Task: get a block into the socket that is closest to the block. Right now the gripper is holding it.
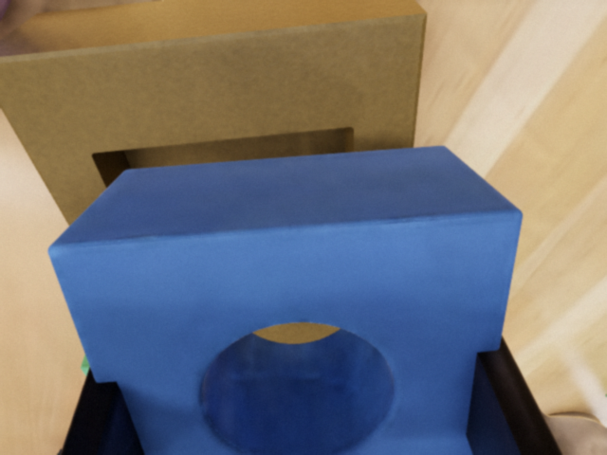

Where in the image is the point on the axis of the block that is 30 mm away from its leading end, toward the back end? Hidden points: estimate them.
(301,372)

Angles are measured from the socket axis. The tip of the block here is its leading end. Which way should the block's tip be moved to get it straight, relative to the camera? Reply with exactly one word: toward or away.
toward

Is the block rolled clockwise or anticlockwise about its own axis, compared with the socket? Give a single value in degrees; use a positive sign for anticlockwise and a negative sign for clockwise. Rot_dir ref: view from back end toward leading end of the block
-2

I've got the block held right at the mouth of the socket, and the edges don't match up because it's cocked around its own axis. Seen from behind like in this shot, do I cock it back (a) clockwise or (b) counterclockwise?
b

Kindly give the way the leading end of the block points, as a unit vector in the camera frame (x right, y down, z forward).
[-0.05, -0.45, 0.89]

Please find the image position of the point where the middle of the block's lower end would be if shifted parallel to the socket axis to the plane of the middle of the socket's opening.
(291,211)

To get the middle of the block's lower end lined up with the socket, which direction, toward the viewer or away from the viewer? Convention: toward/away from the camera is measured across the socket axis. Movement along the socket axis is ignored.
away

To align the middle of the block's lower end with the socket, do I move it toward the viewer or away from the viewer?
away

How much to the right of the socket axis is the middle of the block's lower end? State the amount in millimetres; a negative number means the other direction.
+15.9

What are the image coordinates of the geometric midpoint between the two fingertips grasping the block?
(296,305)

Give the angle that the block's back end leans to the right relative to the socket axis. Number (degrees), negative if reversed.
-2

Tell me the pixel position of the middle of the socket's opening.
(244,237)

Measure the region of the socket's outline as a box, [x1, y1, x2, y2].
[89, 126, 354, 315]

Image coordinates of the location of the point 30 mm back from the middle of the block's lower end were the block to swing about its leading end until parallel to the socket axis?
(303,394)

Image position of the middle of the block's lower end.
(296,290)
